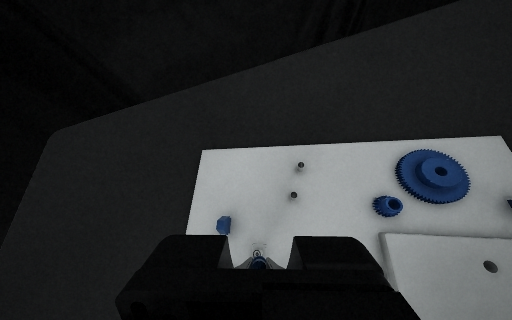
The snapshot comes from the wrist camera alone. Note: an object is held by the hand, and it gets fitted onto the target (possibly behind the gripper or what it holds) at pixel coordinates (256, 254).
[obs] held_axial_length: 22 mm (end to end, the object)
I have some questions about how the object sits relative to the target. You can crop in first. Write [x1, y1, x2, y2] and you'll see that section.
[210, 210, 310, 310]
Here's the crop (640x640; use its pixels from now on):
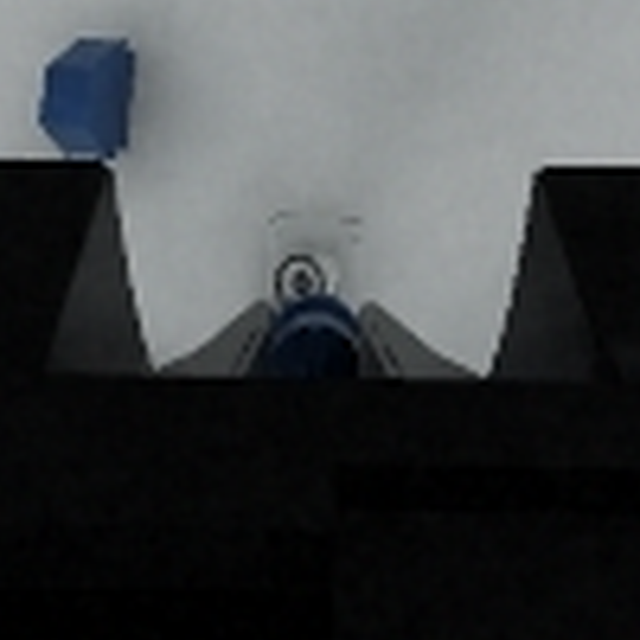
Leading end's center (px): (316, 346)
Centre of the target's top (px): (299, 284)
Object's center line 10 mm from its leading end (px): (315, 369)
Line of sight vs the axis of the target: 13.0°
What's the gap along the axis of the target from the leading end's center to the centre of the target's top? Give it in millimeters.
Hard to tell from nearly end-on: about 8 to 29 mm. A look from the side would help.
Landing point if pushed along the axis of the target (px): (338, 321)
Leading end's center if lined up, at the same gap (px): (272, 304)
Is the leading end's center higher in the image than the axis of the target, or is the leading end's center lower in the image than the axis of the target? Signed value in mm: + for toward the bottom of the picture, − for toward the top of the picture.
5.2
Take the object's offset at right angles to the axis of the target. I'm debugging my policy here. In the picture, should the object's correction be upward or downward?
Upward
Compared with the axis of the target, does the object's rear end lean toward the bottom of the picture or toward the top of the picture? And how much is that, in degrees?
5.3° down
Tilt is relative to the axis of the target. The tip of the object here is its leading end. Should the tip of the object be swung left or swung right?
It should be swung right.
